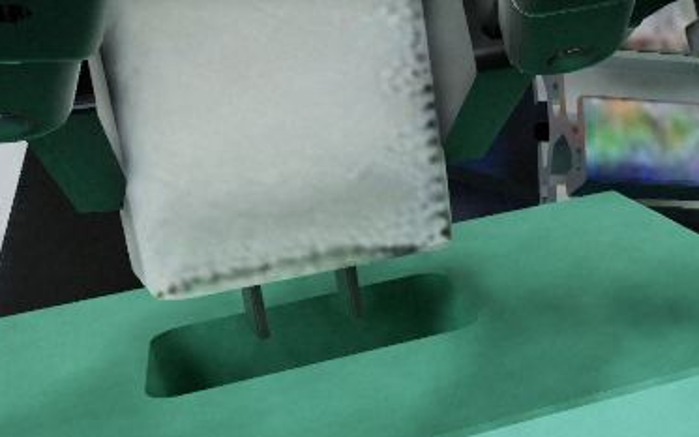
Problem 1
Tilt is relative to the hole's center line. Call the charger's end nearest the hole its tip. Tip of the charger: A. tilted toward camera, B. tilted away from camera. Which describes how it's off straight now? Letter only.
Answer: A

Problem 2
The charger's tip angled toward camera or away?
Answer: toward

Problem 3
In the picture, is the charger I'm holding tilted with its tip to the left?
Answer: Yes
